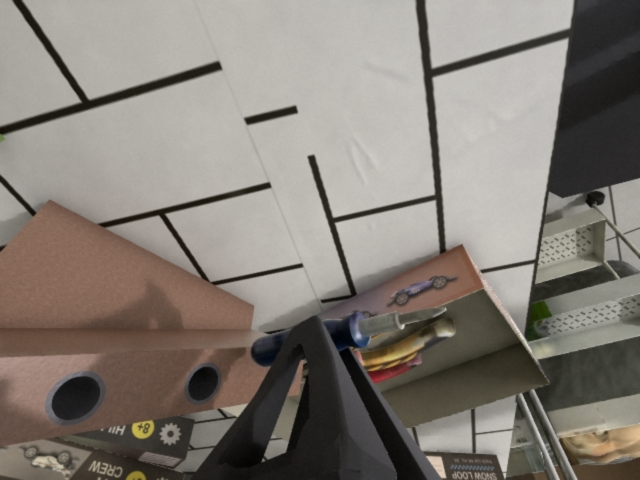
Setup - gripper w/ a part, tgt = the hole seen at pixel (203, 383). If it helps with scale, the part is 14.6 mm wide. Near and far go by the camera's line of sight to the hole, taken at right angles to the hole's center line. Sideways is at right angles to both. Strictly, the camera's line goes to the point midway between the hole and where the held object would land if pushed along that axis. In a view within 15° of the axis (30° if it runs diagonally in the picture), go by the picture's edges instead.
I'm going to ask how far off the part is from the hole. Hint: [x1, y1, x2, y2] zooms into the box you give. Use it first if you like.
[160, 260, 320, 420]
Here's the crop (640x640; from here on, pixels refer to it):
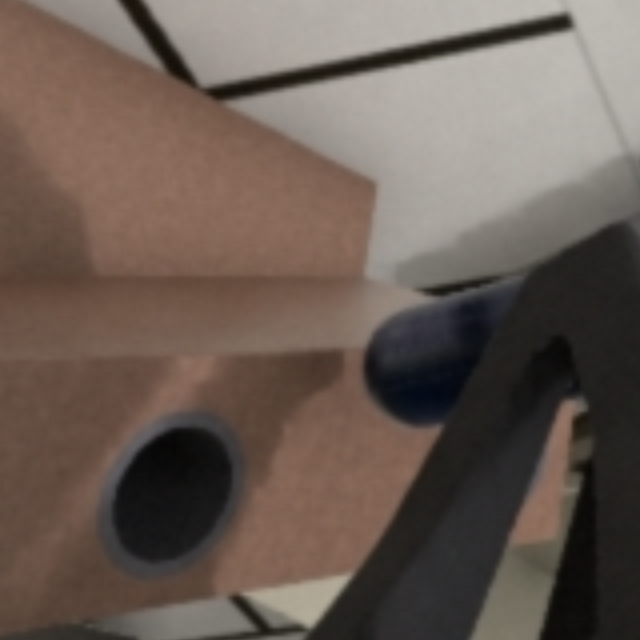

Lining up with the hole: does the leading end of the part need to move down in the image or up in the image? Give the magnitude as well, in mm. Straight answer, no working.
down, 22.3 mm

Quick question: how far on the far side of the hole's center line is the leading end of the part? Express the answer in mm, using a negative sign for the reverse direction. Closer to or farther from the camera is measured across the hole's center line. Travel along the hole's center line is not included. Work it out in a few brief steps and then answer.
Leading end at (391, 373), hole at (174, 493)
Gap along the axis ≈ 15.6 mm
Pushed straight in, it lands at (316, 346)
Its miss has a component of 65.9 px away from the camera
Scale that way ≈ 6.32 px/mm
Offset = 65.9 / 6.32 = 10.4 mm
Final answer: 10.4

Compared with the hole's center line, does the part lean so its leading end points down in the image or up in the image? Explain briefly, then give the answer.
Leading end at (391, 373)
10 mm back along its center line: (444, 360)
If it were straight, that would be at (443, 391)
The difference has a component of 28.1 px up in the image
At about 8.76 px/mm, that's 28.1 / 8.76 = 3.2 mm
Its tail end leans asin(3.2 / 10) = 19° that way, so its leading end points down in the image
Final answer: down

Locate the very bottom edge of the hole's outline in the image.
(142, 560)

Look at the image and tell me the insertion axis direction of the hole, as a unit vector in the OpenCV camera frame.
[-0.74, -0.02, 0.67]

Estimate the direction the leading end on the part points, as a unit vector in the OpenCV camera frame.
[-0.73, 0.33, 0.60]

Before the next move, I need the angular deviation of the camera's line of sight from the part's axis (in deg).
39°
